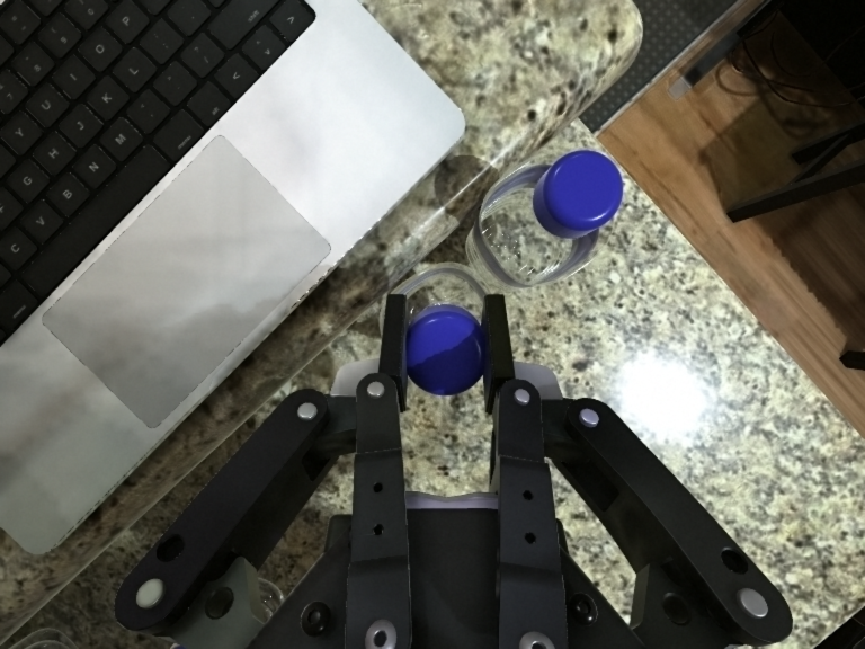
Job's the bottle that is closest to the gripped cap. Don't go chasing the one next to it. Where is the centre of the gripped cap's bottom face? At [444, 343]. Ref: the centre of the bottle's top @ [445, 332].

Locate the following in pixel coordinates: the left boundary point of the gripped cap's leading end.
[404, 343]
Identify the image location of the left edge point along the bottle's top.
[413, 332]
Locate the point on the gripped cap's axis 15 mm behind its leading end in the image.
[445, 353]
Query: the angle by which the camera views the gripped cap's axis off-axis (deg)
13
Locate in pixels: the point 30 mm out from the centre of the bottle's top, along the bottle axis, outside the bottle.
[447, 338]
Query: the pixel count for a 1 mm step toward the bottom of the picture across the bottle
2.5
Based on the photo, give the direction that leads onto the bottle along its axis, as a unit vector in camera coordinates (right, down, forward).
[0.01, -0.04, 1.00]
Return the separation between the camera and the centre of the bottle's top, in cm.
16.7 cm
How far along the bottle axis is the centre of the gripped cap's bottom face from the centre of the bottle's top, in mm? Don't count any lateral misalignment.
Hard to tell from nearly end-on: probably 0 to 13 mm. A look from the side would help.
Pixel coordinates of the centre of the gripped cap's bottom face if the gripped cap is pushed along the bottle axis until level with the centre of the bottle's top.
[444, 342]
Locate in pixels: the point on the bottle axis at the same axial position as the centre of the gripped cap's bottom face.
[445, 333]
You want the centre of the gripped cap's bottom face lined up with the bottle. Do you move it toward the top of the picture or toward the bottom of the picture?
up
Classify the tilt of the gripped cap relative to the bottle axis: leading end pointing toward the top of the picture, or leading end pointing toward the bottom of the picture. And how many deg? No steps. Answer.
8° up
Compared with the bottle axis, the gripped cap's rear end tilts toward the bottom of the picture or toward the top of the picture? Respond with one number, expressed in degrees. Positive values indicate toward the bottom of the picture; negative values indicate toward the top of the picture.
8
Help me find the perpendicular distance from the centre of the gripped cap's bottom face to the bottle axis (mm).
4
